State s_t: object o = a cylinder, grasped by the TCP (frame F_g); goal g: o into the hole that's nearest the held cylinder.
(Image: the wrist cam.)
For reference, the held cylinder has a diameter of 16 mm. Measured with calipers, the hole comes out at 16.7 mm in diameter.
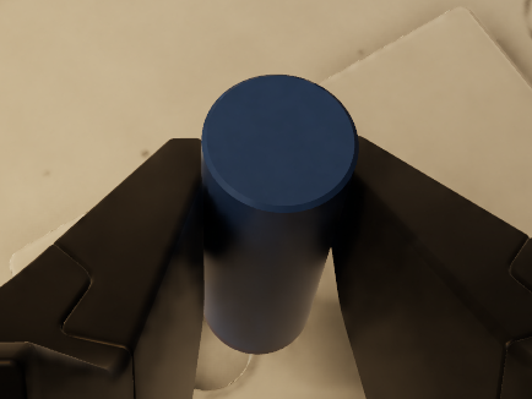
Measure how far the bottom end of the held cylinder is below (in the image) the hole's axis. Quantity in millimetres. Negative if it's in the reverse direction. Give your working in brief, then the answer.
Lower end at [255, 299], hole at [206, 338]
Gap along the axis ≈ 28.1 mm
Pushed straight in, it lands at [245, 329]
Its miss has a component of 9.8 px up in the image
Scale that way ≈ 5.94 px/mm
Offset = 9.8 / 5.94 = 1.6 mm
=> -1.6
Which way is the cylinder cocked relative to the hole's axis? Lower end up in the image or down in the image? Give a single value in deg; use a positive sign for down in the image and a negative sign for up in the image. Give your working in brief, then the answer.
Lower end at [255, 299]
30 mm back along its center line: [268, 215]
If it were straight, that would be at [272, 253]
The difference has a component of 38.5 px up in the image
At about 8.4 px/mm, that's 38.5 / 8.4 = 4.6 mm
Its upper end leans asin(4.6 / 30) = 9° that way, so its lower end points down in the image
=> 9
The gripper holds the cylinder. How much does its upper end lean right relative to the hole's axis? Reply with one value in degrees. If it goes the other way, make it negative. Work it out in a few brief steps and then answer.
Lower end at [255, 299]
30 mm back along its center line: [268, 215]
If it were straight, that would be at [272, 253]
The difference has a component of 2.6 px left
At about 8.47 px/mm, that's 2.6 / 8.47 = 0.3 mm
Its upper end leans asin(0.3 / 30) = 1° that way, so its lower end points right
=> -1
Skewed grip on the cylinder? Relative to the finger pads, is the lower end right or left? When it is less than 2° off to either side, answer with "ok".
ok
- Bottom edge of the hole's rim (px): [205, 390]
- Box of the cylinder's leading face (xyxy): [201, 248, 310, 355]
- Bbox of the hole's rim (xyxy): [158, 289, 253, 389]
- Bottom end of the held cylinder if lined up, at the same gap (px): [208, 311]
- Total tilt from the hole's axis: 9°
